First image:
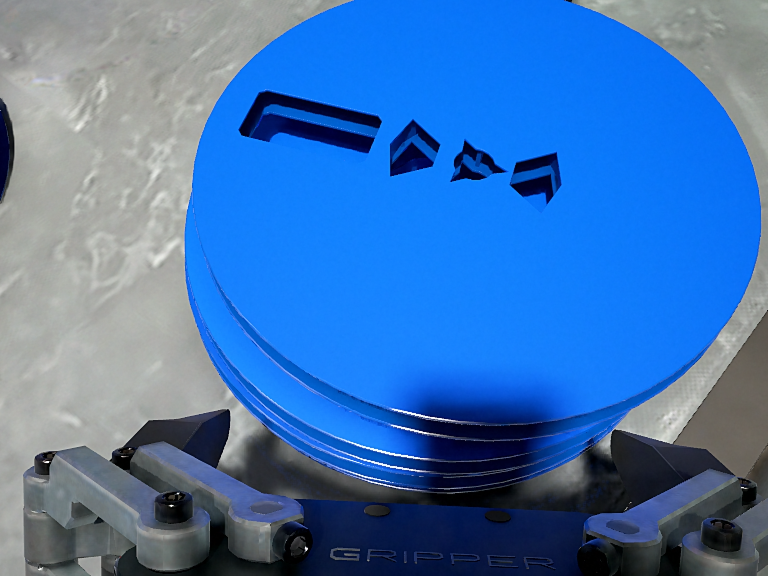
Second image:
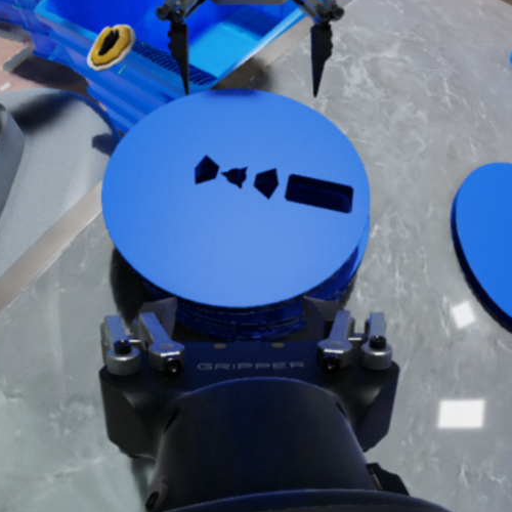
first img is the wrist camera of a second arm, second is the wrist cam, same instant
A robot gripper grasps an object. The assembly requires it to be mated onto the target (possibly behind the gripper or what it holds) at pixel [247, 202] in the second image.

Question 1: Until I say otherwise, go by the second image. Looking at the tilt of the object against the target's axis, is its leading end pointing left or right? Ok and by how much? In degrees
0°
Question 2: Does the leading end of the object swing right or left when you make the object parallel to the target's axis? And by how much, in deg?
0°
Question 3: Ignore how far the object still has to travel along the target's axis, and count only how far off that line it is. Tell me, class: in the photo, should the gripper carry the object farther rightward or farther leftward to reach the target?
It should carry it farther rightward.
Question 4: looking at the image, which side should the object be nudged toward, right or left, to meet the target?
right
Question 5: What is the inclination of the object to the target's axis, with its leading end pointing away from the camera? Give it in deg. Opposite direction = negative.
+1
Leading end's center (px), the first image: (470, 187)
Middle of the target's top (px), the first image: (442, 216)
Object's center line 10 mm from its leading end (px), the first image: (473, 167)
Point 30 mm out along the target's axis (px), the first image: (449, 158)
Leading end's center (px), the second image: (235, 186)
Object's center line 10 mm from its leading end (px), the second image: (236, 177)
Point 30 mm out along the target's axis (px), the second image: (248, 175)
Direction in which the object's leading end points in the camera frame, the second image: [0.03, 0.53, 0.85]
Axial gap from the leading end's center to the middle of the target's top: 17.1 mm
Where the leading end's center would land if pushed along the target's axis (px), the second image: (235, 201)
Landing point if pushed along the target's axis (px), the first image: (465, 218)
